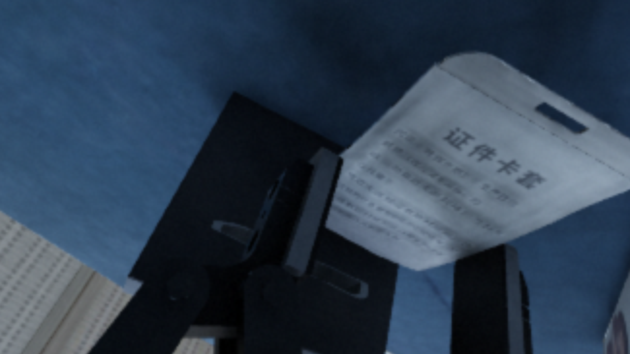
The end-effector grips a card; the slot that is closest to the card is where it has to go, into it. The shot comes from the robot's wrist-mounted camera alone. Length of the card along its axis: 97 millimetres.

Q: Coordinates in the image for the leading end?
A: (355, 241)
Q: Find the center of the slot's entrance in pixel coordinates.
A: (293, 259)
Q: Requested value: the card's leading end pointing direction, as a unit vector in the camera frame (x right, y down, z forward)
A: [-0.42, 0.51, 0.76]
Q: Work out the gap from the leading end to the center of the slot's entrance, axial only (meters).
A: 0.018
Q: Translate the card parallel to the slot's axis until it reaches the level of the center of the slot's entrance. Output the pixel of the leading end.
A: (335, 254)
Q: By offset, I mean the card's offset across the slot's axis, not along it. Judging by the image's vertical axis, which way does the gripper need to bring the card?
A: Down
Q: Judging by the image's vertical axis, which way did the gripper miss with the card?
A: Up
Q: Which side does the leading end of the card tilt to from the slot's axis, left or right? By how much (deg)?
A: 0°
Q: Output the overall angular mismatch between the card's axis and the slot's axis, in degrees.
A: 1
